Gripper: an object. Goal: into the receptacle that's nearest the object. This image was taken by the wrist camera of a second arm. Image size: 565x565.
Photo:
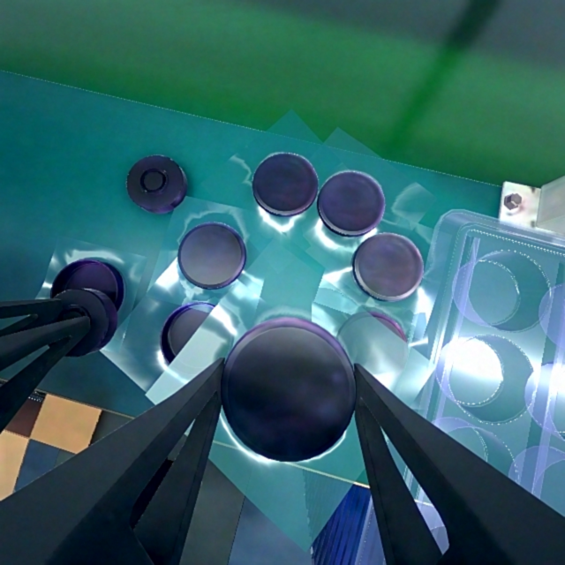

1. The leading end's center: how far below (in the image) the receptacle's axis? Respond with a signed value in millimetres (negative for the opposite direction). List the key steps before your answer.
Leading end at (87, 320), receptacle at (83, 292)
Gap along the axis ≈ 6.7 mm
Pushed straight in, it lands at (94, 320)
Its miss has a component of 28.0 px down in the image
Scale that way ≈ 1.13 px/mm
Offset = 28.0 / 1.13 = 24.8 mm
Final answer: 24.8
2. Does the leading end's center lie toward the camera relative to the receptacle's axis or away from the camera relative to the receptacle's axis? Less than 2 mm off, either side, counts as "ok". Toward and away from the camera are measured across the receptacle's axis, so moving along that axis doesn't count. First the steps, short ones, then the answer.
Leading end at (87, 320), receptacle at (83, 292)
Gap along the axis ≈ 6.7 mm
Pushed straight in, it lands at (94, 320)
Its miss has a component of 13.0 px toward the camera
Scale that way ≈ 1.1 px/mm
Offset = 13.0 / 1.1 = 11.8 mm
Final answer: toward
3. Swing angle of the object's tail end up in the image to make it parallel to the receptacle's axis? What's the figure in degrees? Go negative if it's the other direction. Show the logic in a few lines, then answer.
Leading end at (87, 320)
10 mm back along its center line: (76, 322)
If it were straight, that would be at (76, 322)
The difference has a component of 0.2 px down in the image
At about 1.25 px/mm, that's 0.2 / 1.25 = 0.2 mm
Its tail end leans asin(0.2 / 10) = 1° that way, so its leading end points up in the image
Final answer: 1
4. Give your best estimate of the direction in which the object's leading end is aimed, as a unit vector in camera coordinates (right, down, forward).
[0.01, 0.08, 1.00]
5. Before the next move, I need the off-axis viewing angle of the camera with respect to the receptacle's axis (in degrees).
44°
